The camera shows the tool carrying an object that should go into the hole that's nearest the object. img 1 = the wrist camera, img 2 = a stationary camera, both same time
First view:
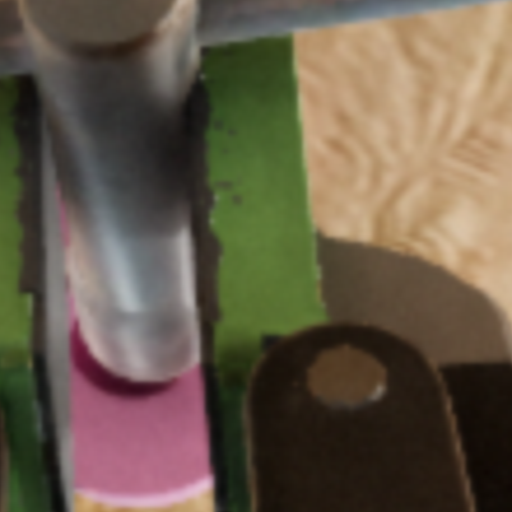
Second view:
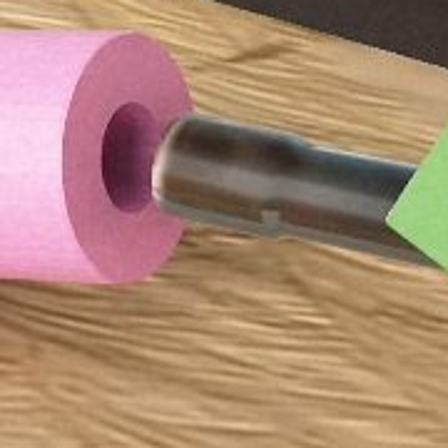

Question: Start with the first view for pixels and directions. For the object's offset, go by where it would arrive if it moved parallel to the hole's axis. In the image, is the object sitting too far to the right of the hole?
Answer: Yes
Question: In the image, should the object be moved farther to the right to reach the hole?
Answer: No
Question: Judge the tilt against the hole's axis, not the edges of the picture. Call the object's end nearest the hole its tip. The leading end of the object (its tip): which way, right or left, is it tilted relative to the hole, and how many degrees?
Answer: Right, 1.8°
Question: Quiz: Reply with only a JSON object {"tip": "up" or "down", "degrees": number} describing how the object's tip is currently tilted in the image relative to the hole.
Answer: {"tip": "down", "degrees": 10.5}
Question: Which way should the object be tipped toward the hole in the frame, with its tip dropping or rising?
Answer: rising
